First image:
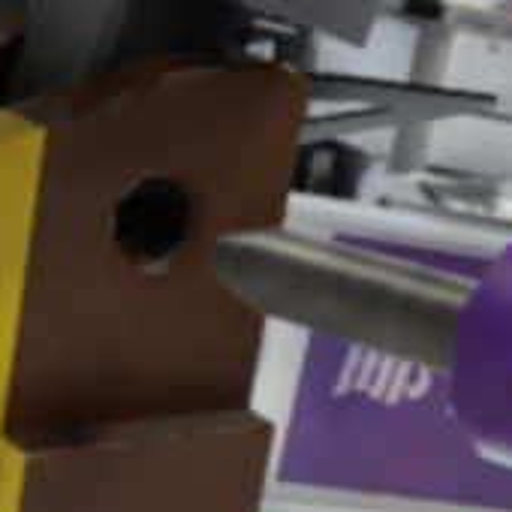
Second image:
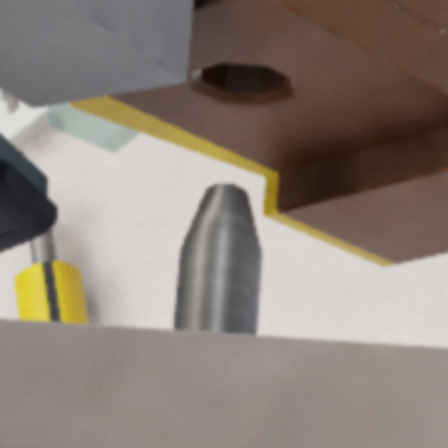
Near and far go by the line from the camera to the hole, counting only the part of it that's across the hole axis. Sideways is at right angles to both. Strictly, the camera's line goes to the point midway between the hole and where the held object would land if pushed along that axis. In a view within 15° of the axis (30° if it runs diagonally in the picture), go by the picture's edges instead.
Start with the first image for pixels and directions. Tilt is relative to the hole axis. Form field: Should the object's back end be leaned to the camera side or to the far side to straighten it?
The back end should be leaned 3° to the camera side.

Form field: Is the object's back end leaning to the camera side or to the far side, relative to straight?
The back end leans 3° to the far side.

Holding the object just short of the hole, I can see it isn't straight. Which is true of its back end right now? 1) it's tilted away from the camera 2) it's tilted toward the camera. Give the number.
1

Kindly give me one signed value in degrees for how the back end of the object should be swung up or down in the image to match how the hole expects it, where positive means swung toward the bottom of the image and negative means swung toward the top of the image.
+8°

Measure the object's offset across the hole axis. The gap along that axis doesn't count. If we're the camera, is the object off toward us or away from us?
toward us
